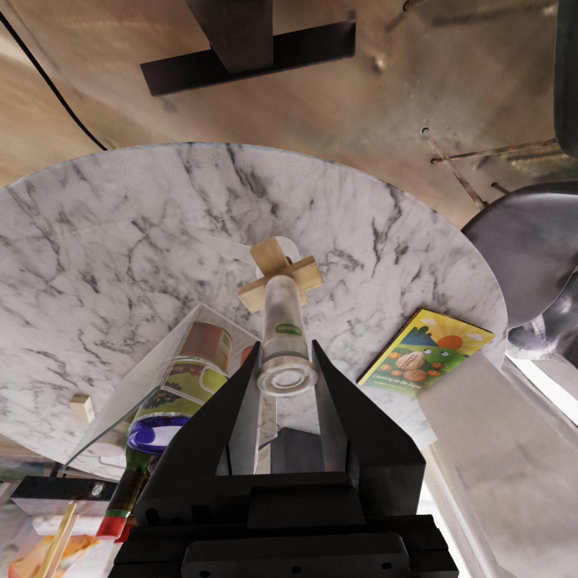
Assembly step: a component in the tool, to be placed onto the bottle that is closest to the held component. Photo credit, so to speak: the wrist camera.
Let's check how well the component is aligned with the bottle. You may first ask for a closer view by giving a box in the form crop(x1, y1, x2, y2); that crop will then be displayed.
crop(230, 310, 330, 410)
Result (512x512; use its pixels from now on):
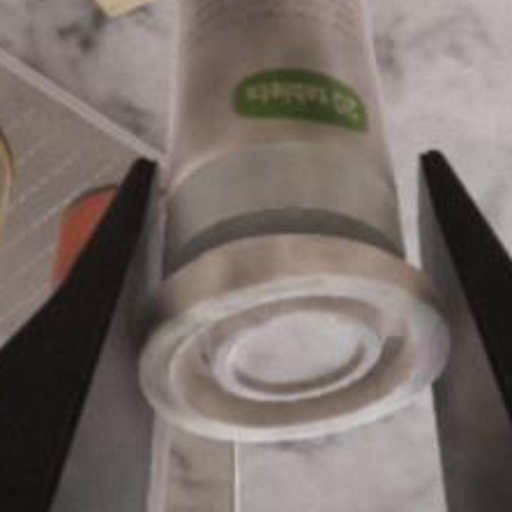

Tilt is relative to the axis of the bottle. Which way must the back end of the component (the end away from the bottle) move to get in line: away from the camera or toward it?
Toward it

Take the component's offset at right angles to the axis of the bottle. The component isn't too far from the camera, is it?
Yes, it is.

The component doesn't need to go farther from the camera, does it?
No, it doesn't.

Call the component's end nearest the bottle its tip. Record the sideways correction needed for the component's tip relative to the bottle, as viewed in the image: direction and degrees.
Left, 2°

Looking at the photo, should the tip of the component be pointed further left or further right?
It should be pointed further left.
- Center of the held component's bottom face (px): [291, 310]
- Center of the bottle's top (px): [285, 291]
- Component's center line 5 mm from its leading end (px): [292, 352]
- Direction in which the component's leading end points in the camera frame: [-0.03, -0.60, 0.80]
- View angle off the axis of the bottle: 54°
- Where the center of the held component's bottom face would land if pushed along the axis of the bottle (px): [291, 302]
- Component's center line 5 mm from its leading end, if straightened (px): [293, 350]
